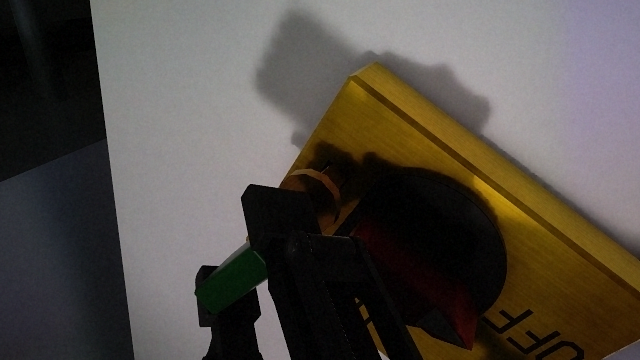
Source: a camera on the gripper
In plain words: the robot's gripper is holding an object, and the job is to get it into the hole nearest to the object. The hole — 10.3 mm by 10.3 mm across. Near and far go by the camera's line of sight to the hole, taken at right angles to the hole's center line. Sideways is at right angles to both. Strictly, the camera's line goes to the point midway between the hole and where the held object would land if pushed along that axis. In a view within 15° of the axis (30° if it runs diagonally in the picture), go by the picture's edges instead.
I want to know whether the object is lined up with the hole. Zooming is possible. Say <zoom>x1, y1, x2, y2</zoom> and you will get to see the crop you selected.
<zoom>280, 120, 380, 220</zoom>
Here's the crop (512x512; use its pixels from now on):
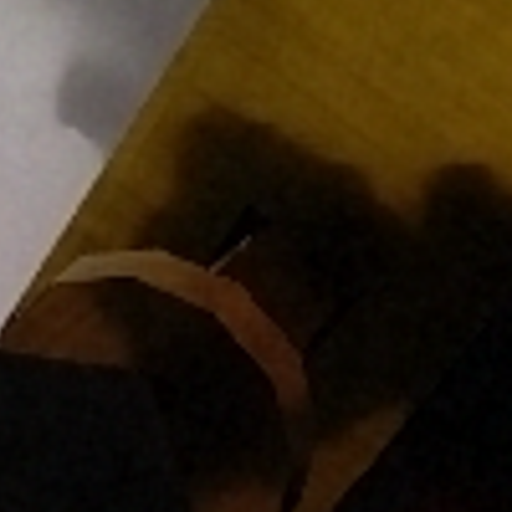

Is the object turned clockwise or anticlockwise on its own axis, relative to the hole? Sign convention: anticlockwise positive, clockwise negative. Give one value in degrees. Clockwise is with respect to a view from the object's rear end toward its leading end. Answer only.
-13

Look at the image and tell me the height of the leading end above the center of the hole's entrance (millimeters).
1.8

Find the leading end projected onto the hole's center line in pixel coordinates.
[261, 305]

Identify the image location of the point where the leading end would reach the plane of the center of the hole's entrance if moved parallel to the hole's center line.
[288, 270]

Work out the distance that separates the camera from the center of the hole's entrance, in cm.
18.8 cm

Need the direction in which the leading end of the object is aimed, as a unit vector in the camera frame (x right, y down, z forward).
[0.41, -0.41, 0.81]

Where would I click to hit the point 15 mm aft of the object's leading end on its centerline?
[204, 358]

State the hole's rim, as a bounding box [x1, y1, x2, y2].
[189, 212, 352, 377]

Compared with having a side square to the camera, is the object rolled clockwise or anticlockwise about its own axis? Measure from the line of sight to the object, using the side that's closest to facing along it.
clockwise

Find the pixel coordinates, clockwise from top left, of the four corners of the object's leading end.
[216, 267], [279, 215], [344, 290], [280, 340]

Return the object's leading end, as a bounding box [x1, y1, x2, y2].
[216, 215, 344, 340]

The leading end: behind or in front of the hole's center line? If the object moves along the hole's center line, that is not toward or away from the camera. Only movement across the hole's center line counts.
in front

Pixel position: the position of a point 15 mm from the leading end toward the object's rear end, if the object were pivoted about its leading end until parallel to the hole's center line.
[205, 358]

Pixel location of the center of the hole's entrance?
[269, 296]

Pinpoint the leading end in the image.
[280, 279]
